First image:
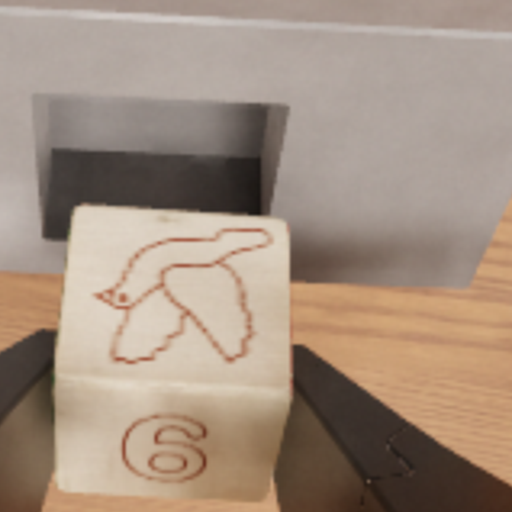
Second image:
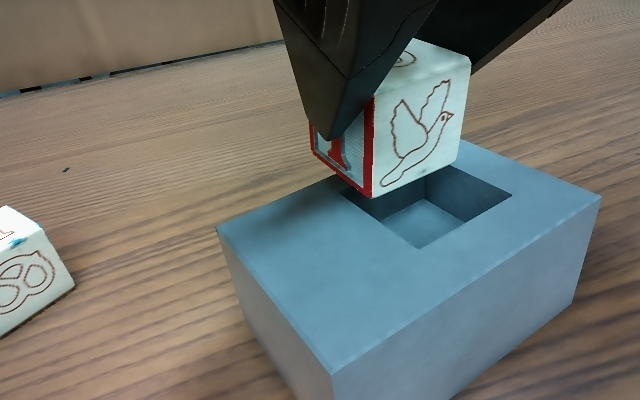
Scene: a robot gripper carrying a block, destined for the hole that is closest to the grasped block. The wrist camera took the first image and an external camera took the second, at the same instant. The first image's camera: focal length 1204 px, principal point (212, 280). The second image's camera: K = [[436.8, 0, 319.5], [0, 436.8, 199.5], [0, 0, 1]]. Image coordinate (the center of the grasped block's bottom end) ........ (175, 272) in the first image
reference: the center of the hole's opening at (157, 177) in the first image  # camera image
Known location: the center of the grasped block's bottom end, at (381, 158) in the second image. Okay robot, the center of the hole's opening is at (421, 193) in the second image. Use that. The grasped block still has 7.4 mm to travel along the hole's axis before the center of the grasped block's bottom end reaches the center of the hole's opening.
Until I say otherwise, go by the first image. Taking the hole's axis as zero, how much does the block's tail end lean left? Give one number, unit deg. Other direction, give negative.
+1
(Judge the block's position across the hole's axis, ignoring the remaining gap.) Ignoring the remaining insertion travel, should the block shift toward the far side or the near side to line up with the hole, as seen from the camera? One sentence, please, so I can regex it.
It should shift toward the near side.
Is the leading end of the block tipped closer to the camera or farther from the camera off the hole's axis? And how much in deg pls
5° farther
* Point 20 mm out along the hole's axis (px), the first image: (153, 296)
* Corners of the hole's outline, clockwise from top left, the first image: (30, 92), (290, 104), (263, 248), (42, 239)
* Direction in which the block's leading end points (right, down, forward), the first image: [0.02, -0.79, 0.61]
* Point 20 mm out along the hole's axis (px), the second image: (422, 128)
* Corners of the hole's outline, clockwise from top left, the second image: (337, 192), (424, 152), (513, 195), (418, 249)
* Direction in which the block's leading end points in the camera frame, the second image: [0.05, 0.80, 0.60]
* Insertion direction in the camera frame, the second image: [0.12, 0.82, 0.55]
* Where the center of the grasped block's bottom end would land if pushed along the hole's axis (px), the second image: (382, 180)
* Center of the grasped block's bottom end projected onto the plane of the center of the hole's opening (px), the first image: (176, 231)
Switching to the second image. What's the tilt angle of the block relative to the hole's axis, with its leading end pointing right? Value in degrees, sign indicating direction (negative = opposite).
-4
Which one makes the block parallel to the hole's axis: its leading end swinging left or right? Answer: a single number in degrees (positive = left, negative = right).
-4
